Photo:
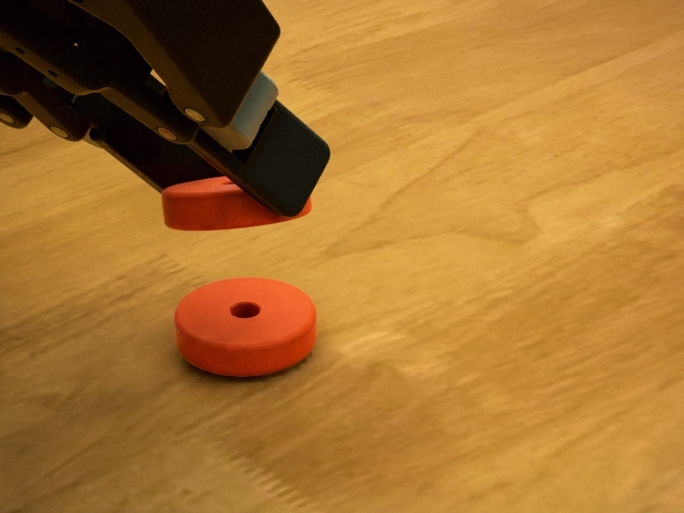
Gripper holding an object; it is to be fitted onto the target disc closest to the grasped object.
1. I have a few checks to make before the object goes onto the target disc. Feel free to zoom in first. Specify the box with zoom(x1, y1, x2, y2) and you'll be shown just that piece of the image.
zoom(10, 150, 360, 500)
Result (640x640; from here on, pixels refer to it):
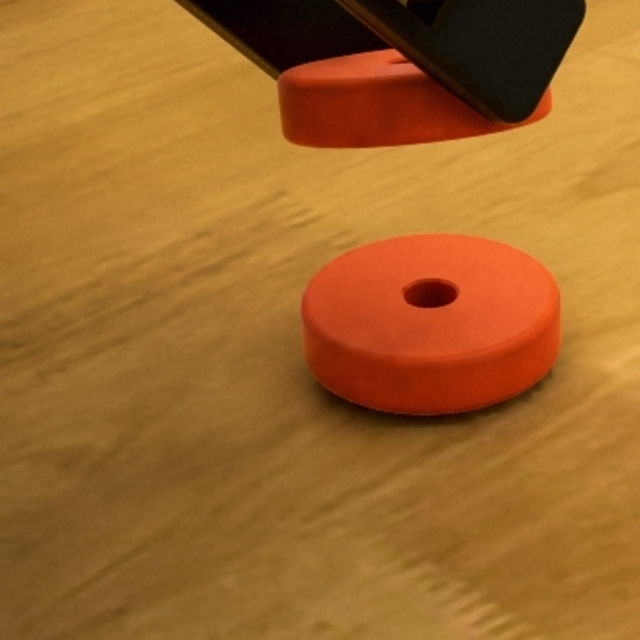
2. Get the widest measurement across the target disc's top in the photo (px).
259 px
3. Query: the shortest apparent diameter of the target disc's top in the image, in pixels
130 px
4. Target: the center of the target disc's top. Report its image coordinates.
(430, 292)
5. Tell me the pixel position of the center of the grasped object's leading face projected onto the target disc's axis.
(422, 104)
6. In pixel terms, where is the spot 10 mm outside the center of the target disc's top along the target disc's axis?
(427, 232)
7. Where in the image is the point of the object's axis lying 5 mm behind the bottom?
(414, 92)
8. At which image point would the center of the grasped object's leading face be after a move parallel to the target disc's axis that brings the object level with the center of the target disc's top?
(426, 318)
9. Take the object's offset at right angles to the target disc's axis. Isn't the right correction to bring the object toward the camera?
No
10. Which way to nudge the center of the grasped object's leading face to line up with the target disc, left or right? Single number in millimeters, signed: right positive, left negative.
0.7
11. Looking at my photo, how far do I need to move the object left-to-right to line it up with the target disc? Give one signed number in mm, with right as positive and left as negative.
+0.7 mm
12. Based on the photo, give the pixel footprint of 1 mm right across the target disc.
6.9
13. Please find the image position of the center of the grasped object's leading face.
(418, 128)
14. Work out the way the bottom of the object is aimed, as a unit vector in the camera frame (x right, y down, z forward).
[0.10, 0.98, 0.15]
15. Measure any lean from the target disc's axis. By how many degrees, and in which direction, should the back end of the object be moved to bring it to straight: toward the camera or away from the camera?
20.3°, toward the camera
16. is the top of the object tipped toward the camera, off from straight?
no
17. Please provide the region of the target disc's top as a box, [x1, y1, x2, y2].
[301, 229, 560, 360]
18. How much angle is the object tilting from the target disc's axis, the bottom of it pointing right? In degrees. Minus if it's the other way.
3.5
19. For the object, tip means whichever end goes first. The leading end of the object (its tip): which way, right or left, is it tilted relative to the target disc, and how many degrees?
Right, 3.5°
